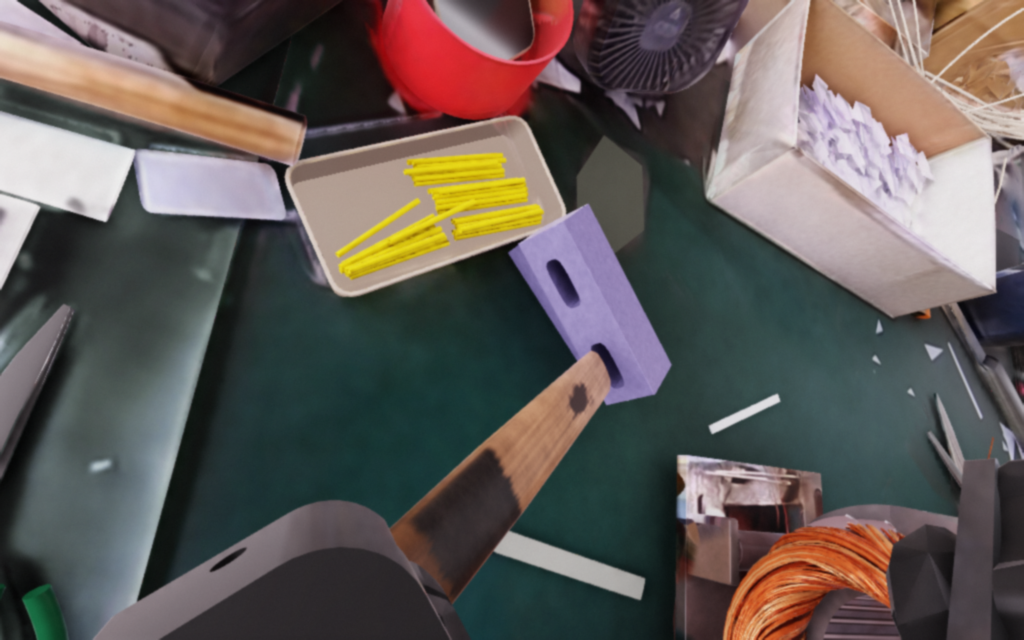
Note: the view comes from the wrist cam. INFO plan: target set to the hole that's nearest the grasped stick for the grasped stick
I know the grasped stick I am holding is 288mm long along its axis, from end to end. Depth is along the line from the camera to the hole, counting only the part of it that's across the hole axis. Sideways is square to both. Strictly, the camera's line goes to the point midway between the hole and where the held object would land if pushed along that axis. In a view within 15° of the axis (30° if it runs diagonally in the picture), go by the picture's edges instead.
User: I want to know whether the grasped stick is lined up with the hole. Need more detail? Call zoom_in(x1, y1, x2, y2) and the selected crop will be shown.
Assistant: zoom_in(510, 310, 690, 490)
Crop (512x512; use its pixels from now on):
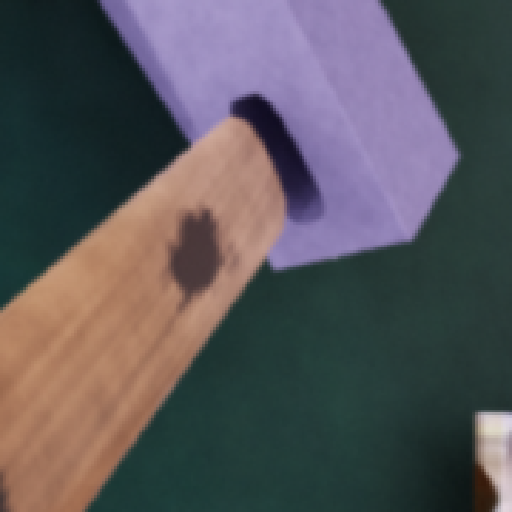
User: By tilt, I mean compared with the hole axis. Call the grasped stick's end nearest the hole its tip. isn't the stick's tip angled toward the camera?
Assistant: no
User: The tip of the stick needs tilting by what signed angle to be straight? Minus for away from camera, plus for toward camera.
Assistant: +9°
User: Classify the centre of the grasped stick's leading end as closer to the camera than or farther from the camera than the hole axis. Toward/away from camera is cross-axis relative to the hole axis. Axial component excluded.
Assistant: closer
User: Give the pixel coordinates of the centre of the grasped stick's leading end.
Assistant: (266, 160)
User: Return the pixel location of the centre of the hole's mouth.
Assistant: (277, 159)
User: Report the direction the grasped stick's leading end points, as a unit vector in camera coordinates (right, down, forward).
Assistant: [0.47, -0.30, 0.83]
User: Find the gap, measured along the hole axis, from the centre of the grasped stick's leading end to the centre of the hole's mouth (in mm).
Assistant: 10
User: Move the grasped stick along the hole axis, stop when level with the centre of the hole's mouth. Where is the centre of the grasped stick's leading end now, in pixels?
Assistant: (287, 133)
